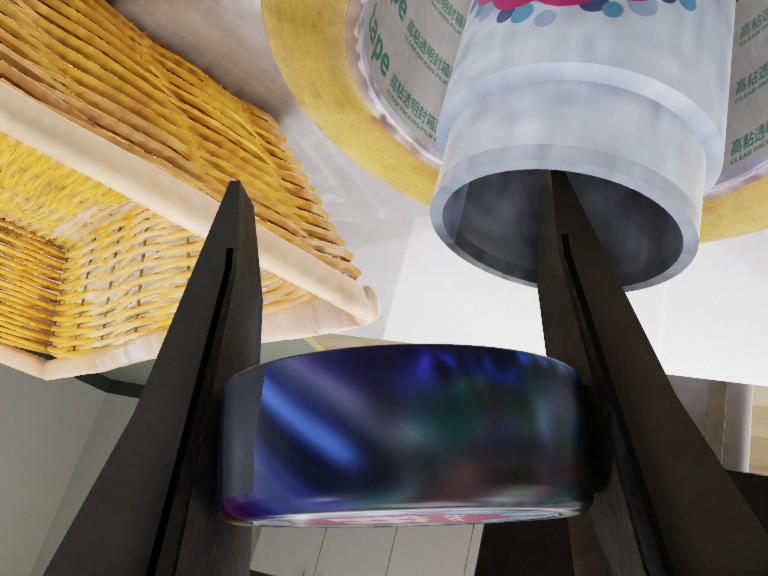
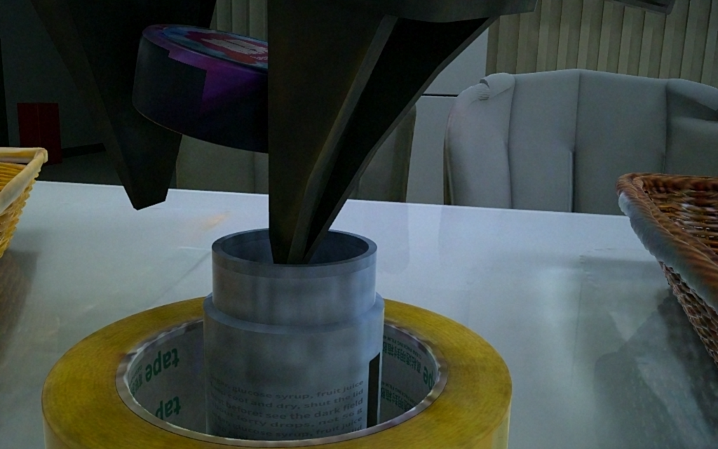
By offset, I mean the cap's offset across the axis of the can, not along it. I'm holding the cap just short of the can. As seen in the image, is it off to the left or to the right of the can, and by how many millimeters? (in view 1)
To the left, 17.4 mm
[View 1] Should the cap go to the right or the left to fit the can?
It should go to the right.
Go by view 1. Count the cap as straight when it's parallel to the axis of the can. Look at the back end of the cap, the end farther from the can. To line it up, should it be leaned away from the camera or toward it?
Toward it
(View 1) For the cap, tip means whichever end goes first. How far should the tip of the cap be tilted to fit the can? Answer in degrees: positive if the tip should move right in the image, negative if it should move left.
+16°
